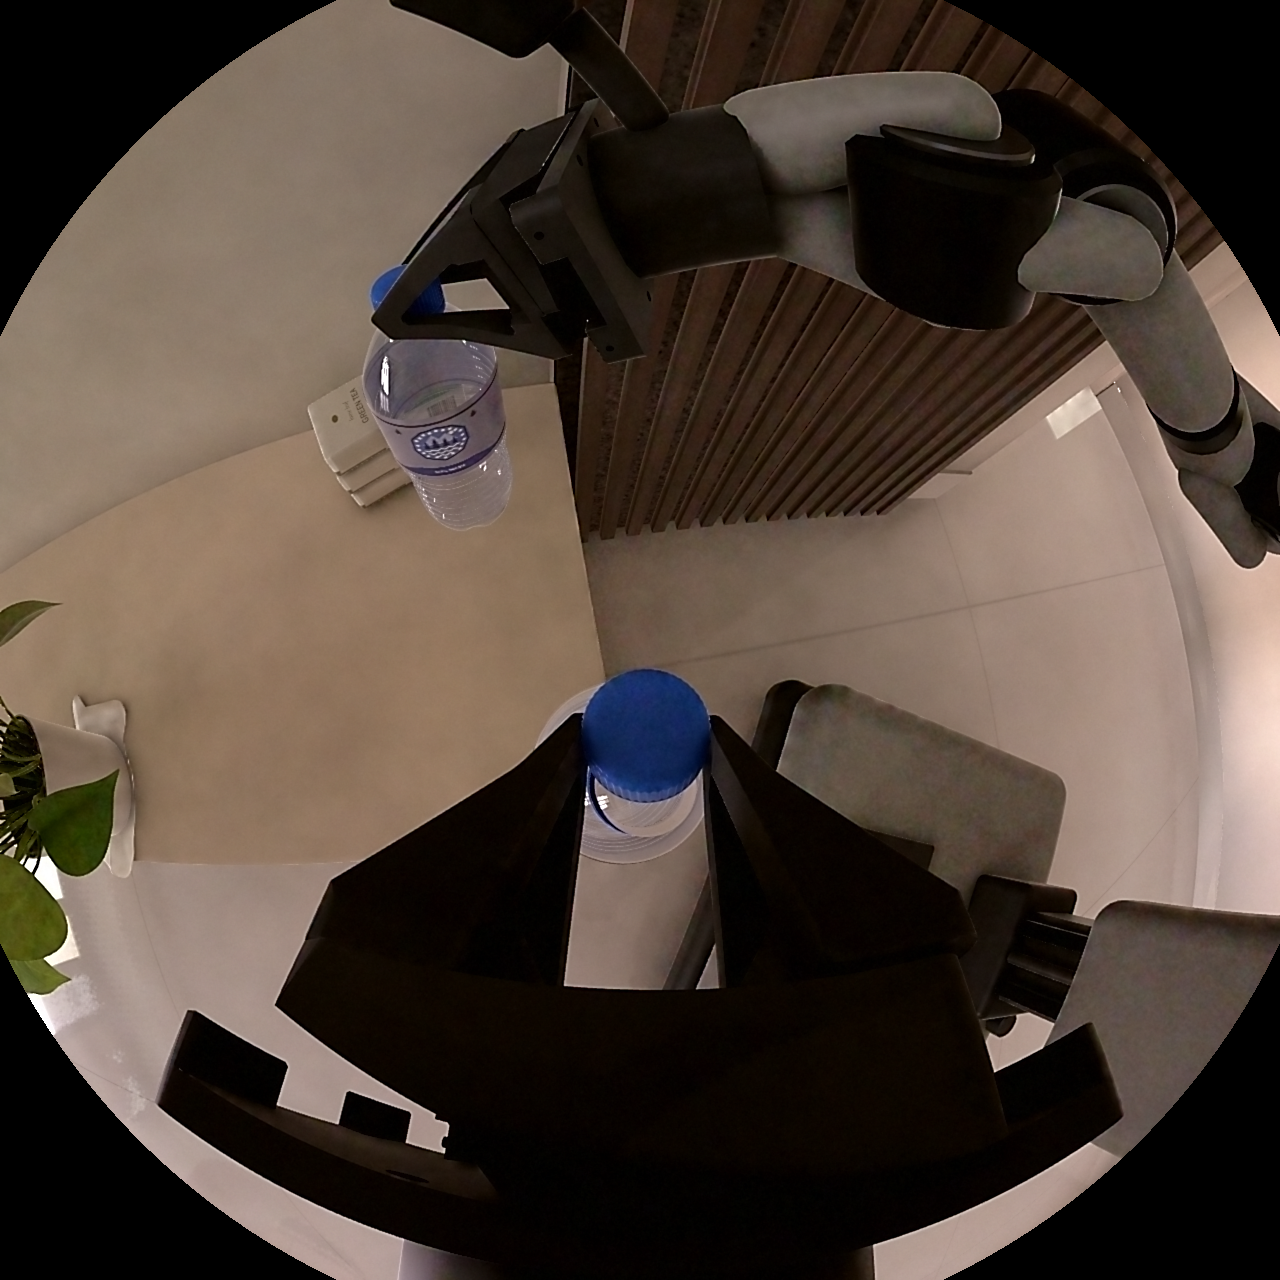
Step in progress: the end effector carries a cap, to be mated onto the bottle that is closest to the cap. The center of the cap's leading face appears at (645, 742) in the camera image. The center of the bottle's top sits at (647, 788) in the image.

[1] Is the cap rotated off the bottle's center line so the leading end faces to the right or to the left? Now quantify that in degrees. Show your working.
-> Leading end at (645, 742)
10 mm back along its center line: (645, 730)
If it were straight, that would be at (652, 742)
The difference has a component of 6.6 px to the left
At about 4.48 px/mm, that's 6.6 / 4.48 = 1.5 mm
Its rear end leans asin(1.5 / 10) = 9° that way, so its leading end points to the right
Answer: Right, 9 deg

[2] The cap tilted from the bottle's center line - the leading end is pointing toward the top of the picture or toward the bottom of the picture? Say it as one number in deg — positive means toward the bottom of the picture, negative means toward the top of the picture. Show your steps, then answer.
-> Leading end at (645, 742)
10 mm back along its center line: (645, 730)
If it were straight, that would be at (652, 742)
The difference has a component of 12.2 px toward the top of the picture
At about 4.52 px/mm, that's 12.2 / 4.52 = 2.7 mm
Its rear end leans asin(2.7 / 10) = 16° that way, so its leading end points toward the bottom of the picture
Answer: 16

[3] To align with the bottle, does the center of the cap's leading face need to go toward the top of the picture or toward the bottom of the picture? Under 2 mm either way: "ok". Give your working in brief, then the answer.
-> Leading end at (645, 742), bottle at (647, 788)
Gap along the axis ≈ 6.9 mm
Pushed straight on, it lands at (641, 742)
Its miss has a component of 45.9 px toward the top of the picture
Scale that way ≈ 3.9 px/mm
Offset = 45.9 / 3.9 = 11.8 mm
Answer: Down

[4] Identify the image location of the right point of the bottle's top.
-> (697, 786)

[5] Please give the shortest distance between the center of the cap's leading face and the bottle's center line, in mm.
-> 11.9 mm
